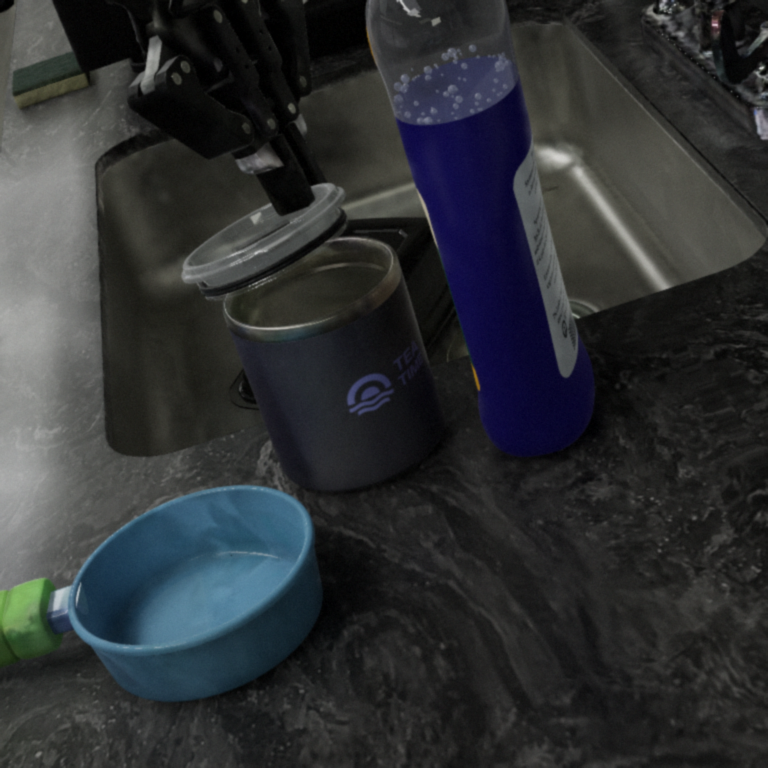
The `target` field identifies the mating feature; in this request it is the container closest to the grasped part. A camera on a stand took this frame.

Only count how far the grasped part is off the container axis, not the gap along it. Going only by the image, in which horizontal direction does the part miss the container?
Leftward
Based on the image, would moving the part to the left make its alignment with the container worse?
Yes
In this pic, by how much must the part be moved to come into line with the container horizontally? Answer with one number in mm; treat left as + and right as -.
-11 mm
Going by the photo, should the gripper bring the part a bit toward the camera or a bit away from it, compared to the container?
A bit away from the camera, 3 mm.
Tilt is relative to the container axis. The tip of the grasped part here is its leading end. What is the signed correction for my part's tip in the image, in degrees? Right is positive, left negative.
-10°
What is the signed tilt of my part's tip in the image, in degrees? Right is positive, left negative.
10°
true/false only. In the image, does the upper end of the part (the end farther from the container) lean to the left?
true
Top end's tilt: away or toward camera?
away
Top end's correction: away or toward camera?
toward
